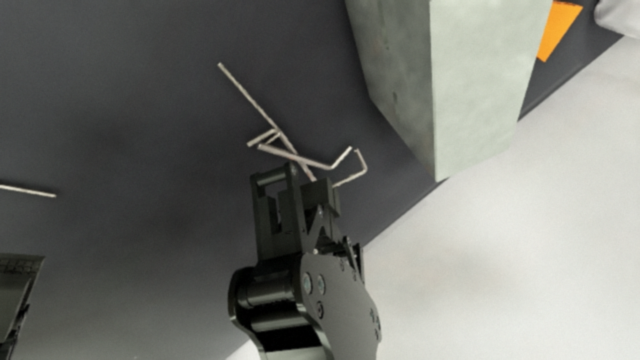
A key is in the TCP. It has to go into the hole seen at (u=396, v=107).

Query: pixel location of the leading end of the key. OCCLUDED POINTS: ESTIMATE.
(363, 159)

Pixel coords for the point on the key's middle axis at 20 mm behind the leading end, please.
(328, 176)

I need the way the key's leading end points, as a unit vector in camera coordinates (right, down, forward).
[0.88, -0.43, -0.18]

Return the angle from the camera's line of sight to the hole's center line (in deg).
75

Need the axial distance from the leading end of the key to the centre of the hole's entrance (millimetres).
24.4

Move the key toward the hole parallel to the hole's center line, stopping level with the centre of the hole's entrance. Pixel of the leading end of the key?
(407, 138)

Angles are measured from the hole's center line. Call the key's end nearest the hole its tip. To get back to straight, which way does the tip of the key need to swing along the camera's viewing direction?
Away from the camera

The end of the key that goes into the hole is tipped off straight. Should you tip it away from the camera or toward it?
away

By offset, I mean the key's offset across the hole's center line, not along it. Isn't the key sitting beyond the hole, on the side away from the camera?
Yes

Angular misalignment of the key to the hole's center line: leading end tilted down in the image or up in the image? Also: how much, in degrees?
0°

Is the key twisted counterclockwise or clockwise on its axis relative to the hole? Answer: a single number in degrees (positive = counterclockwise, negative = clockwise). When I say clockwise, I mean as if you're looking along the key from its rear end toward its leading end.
9

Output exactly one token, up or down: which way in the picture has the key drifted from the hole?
down

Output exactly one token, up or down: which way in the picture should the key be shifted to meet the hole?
up
